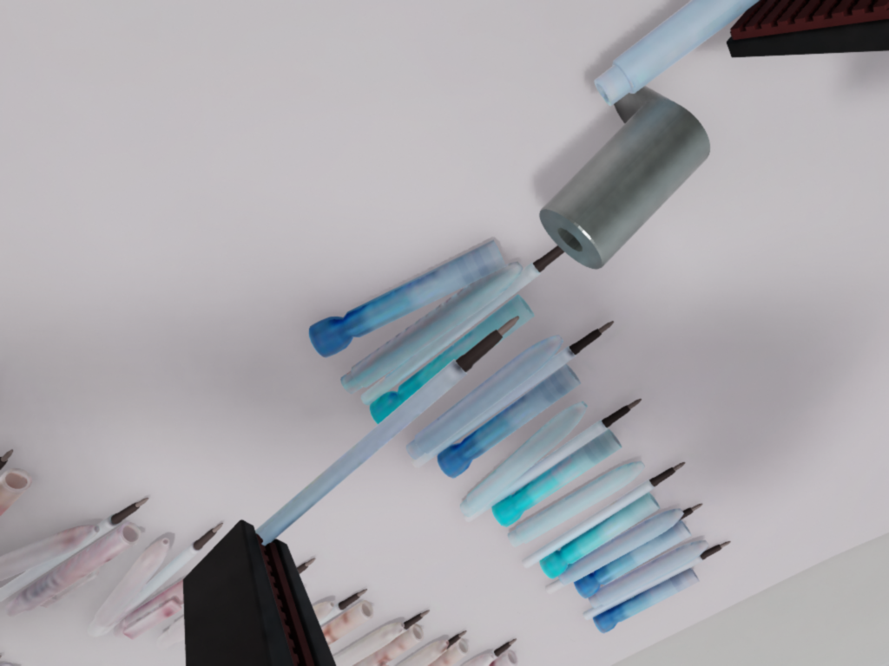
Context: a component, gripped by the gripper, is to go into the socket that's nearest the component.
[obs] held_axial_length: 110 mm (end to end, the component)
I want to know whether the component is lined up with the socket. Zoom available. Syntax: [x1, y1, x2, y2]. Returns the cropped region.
[410, 200, 650, 440]
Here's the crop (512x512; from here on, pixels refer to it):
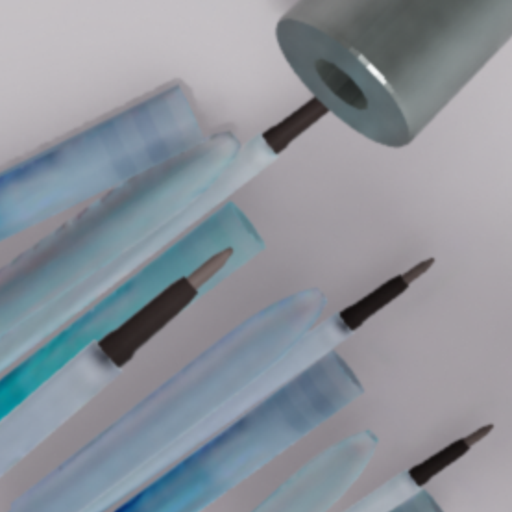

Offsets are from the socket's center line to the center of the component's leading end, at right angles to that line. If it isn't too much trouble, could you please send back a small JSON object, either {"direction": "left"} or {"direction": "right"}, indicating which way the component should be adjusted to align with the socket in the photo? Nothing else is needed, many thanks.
{"direction": "left"}

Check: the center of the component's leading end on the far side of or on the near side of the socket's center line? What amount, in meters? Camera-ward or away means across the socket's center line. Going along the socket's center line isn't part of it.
near side, 0.0003 m

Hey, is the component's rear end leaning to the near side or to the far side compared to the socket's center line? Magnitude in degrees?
far side, 7 degrees

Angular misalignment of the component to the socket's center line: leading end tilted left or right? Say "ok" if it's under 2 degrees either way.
right

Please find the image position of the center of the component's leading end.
(232, 248)

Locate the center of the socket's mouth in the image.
(340, 84)

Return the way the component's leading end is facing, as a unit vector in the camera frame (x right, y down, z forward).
[0.75, -0.65, -0.07]

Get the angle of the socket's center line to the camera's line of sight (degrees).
72 degrees

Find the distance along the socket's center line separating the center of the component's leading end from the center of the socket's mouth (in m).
0.0251 m

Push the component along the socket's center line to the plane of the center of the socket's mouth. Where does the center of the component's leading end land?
(367, 108)

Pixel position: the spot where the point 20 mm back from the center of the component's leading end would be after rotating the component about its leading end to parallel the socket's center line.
(123, 361)

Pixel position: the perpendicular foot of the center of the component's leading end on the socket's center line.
(206, 223)

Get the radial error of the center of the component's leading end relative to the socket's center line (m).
0.0046 m
